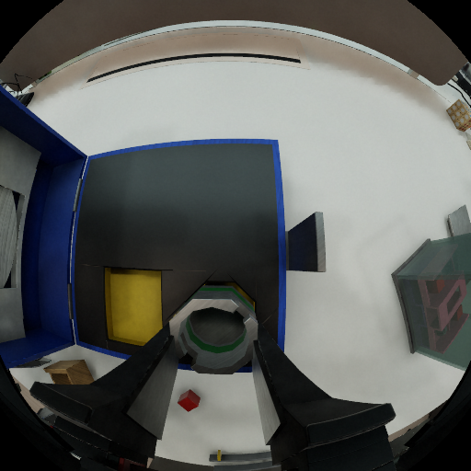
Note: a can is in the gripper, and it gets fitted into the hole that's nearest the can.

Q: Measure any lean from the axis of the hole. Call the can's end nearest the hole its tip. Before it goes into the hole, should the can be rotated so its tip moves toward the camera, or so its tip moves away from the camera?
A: It should be rotated so its tip moves away from the camera.
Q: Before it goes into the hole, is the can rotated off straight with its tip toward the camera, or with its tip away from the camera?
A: It's rotated with its tip toward the camera.
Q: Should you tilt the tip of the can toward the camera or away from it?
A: away
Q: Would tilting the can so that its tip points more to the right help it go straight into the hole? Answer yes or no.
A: yes
